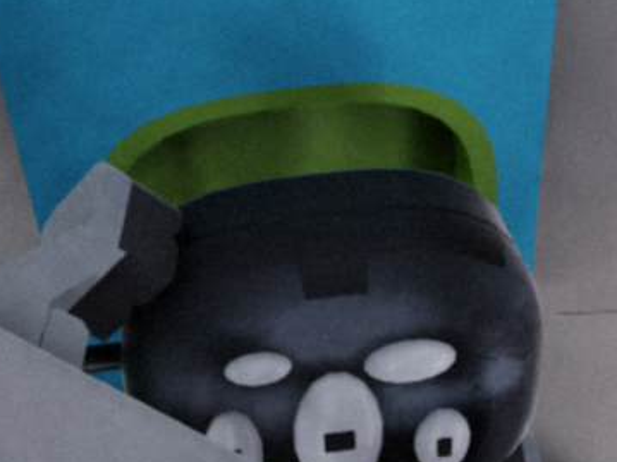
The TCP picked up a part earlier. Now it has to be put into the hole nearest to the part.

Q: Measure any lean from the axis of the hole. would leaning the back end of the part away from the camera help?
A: yes

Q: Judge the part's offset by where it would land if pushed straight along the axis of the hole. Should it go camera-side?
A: No.
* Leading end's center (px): (318, 303)
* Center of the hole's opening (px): (298, 238)
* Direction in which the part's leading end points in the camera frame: [-0.10, -0.55, 0.83]
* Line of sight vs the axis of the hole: 37°
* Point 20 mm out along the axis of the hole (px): (313, 305)
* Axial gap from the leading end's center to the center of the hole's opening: 20.7 mm
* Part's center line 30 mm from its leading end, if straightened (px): (348, 429)
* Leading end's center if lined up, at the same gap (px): (314, 308)
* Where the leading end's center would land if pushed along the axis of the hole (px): (302, 234)
